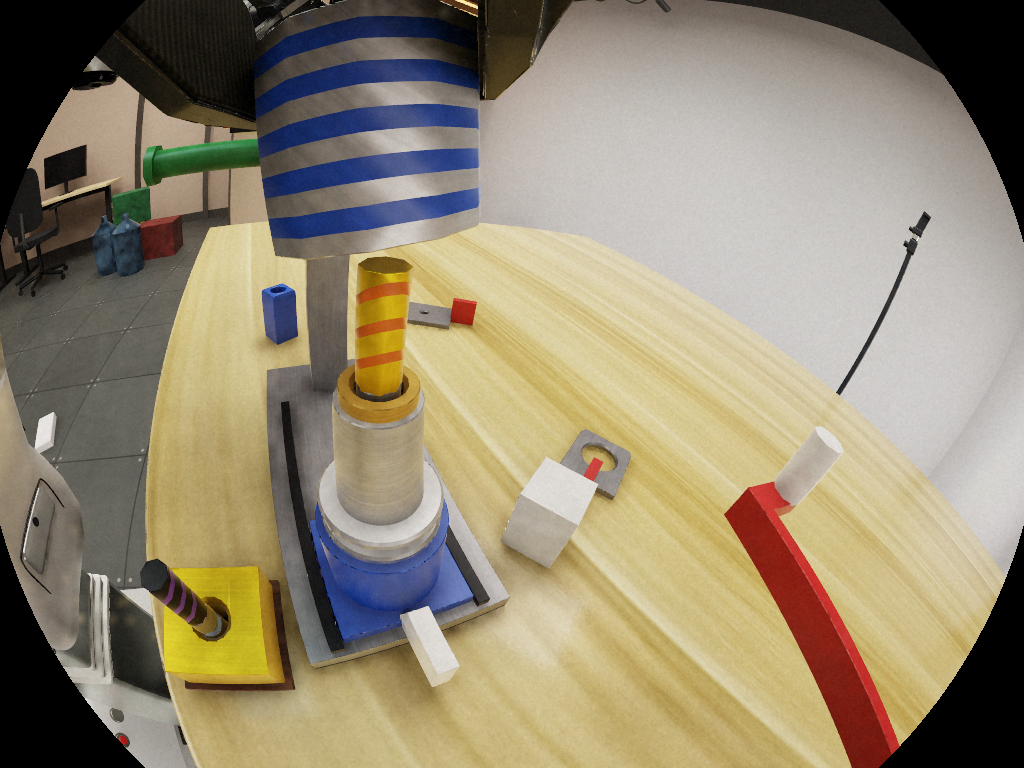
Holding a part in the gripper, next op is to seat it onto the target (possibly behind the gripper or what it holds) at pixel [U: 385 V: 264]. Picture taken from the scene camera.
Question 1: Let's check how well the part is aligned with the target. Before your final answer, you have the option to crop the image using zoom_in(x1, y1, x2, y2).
zoom_in(180, 0, 490, 310)
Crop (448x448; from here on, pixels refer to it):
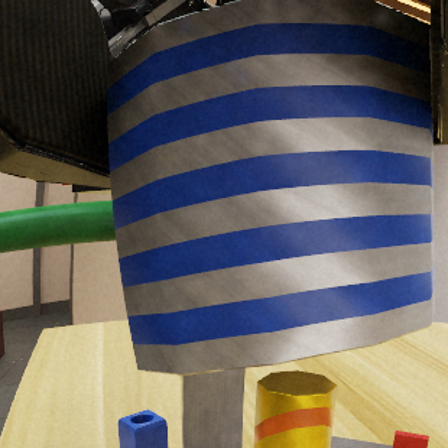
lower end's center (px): (284, 328)
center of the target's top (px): (297, 382)
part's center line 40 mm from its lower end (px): (271, 78)
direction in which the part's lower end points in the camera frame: [-0.01, 0.81, 0.59]
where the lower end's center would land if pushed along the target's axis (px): (280, 368)
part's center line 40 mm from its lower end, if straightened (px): (331, 76)
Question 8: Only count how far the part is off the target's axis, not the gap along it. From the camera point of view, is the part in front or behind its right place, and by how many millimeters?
Behind, 6 mm
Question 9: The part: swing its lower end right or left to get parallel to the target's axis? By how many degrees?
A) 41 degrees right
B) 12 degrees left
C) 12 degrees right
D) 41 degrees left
B
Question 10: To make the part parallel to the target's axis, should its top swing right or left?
right
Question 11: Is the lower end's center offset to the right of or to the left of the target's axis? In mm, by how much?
left, 3 mm
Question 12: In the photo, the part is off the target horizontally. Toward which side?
The left side
